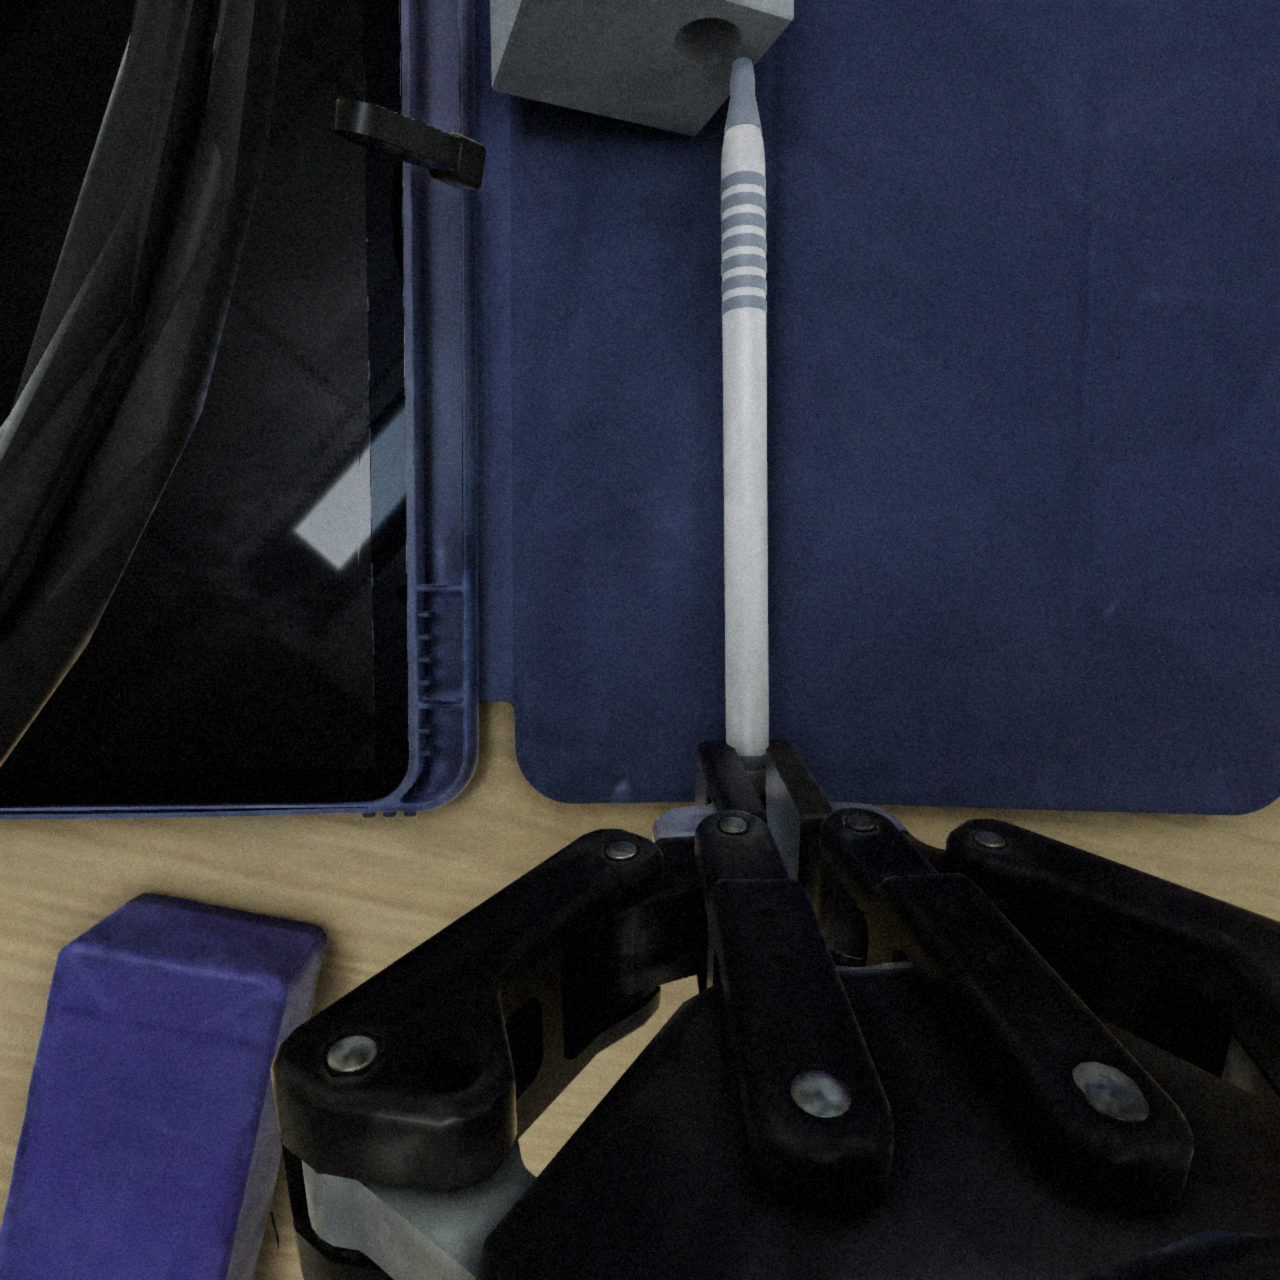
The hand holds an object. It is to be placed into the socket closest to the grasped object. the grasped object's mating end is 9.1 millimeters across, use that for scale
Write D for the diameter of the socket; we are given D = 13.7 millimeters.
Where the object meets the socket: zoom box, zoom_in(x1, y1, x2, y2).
zoom_in(610, 0, 870, 260)
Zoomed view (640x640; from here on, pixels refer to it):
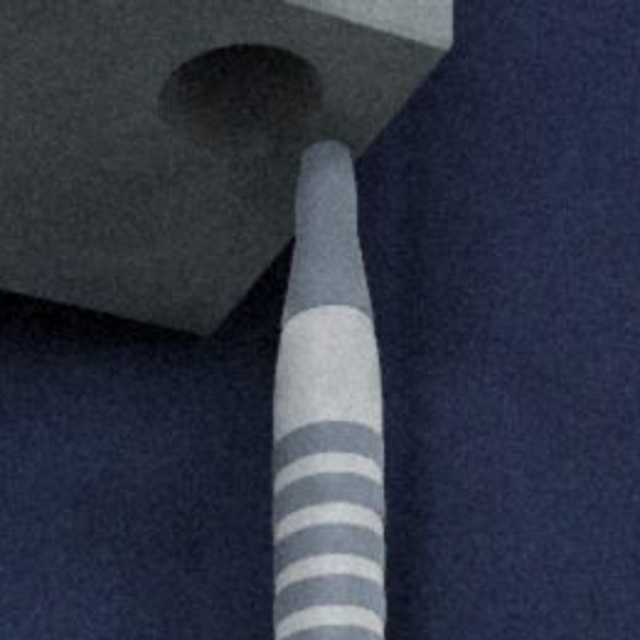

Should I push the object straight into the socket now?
Not yet. Shift the object 6.9 mm left and 3.0 mm closer to the camera. Then guide it straight in.
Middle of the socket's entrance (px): [240, 105]
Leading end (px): [325, 149]
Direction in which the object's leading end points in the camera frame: [-0.02, -1.00, -0.04]
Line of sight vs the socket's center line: 57 degrees
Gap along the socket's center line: 2.0 mm
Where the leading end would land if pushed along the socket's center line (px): [325, 123]
